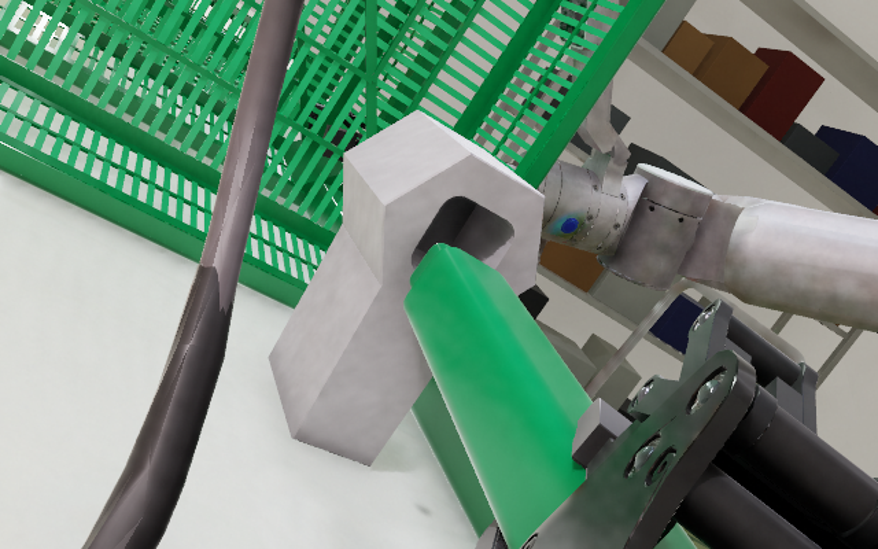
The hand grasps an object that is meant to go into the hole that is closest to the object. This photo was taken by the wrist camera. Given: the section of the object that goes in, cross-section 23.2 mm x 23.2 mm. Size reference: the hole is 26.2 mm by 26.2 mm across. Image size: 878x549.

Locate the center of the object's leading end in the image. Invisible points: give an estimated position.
[442, 273]

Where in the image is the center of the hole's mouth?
[463, 247]

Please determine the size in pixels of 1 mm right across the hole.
3.3

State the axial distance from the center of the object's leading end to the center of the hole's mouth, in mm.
5.8 mm

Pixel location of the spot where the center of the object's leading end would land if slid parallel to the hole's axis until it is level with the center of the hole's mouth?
[436, 265]

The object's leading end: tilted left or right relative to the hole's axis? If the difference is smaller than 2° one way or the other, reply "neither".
Right

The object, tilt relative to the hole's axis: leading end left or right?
Right

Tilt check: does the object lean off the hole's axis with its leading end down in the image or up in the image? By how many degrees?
Up, 0.5°

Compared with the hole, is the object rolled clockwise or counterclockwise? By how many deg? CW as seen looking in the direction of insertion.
Clockwise, 2.0°

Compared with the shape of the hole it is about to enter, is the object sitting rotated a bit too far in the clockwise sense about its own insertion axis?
Yes

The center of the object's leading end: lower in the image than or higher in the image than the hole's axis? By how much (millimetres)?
Lower, 4.9 mm

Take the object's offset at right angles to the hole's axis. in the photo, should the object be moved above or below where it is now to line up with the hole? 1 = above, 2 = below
1
